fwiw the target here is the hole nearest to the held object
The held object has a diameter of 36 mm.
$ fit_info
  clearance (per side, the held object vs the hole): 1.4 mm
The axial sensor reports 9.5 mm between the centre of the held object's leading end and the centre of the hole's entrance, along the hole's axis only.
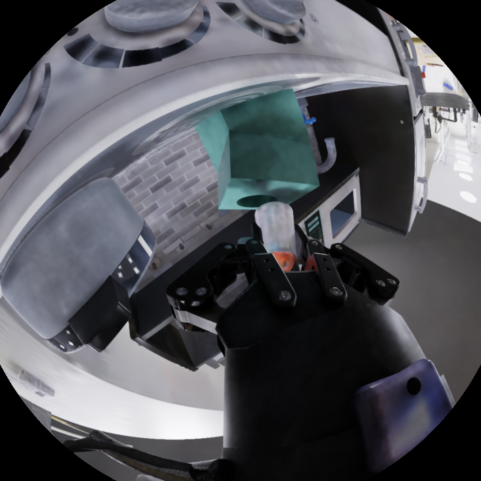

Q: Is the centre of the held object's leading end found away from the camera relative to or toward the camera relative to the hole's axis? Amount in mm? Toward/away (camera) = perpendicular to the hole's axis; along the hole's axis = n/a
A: Unclear from this view: probably between 2.0 mm toward and 11.0 mm away. I'd look again from closer, or from another side.

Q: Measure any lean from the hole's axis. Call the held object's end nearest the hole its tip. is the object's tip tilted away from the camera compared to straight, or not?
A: yes

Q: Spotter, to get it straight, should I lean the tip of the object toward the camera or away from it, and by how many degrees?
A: Toward the camera, 20°

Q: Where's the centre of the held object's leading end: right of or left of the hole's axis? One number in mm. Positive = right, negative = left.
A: 14.5

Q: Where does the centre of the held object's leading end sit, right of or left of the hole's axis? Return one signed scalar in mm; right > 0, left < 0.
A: 14.5
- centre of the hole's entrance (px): (257, 201)
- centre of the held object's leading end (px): (273, 211)
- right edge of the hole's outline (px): (278, 200)
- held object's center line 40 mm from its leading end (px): (277, 251)
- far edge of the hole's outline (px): (258, 207)
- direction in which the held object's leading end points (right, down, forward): [0.00, -0.91, 0.42]
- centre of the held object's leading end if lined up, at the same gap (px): (258, 211)
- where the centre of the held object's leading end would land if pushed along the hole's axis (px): (272, 202)
